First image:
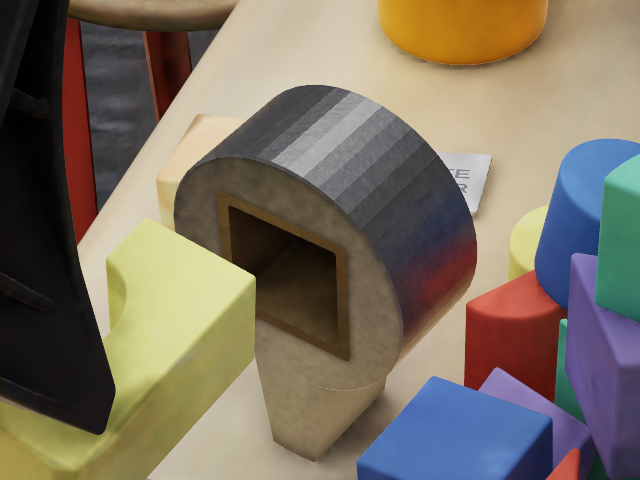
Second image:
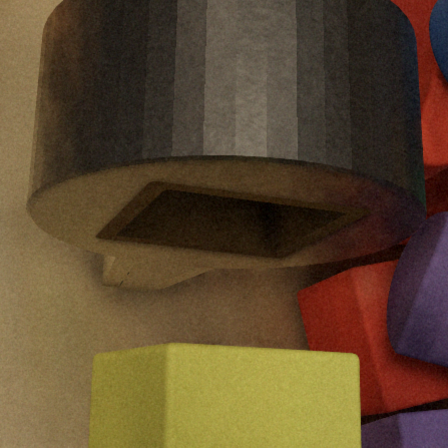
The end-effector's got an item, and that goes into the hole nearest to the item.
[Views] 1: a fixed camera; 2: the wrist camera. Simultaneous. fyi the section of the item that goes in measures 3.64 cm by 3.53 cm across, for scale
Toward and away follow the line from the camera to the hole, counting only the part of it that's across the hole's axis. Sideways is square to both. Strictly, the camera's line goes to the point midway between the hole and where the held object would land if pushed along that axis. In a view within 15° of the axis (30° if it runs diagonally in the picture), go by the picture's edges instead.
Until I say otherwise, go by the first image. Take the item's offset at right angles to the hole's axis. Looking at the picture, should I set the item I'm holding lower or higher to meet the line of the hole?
lower

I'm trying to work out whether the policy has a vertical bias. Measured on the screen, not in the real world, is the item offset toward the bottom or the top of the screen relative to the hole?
Top

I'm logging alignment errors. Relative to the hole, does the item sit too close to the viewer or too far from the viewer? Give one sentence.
It sits too close to the viewer.

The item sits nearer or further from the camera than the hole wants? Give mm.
Nearer, 8.3 mm.

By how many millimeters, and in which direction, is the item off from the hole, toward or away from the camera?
8.3 mm toward the camera

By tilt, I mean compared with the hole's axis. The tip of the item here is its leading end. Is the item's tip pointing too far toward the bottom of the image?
No

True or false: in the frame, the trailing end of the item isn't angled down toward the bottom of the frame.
False

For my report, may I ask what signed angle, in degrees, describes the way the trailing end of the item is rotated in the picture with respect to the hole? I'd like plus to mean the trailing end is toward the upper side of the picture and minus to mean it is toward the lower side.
-3°

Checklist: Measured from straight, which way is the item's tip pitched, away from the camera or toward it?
The tip is pitched 2° toward the camera.

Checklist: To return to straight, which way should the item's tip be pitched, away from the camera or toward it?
The tip should be pitched 2° away from the camera.

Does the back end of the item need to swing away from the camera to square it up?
No

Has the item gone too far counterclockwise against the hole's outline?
No

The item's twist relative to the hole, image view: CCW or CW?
CW

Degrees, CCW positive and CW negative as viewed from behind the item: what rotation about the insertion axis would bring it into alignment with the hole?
7°
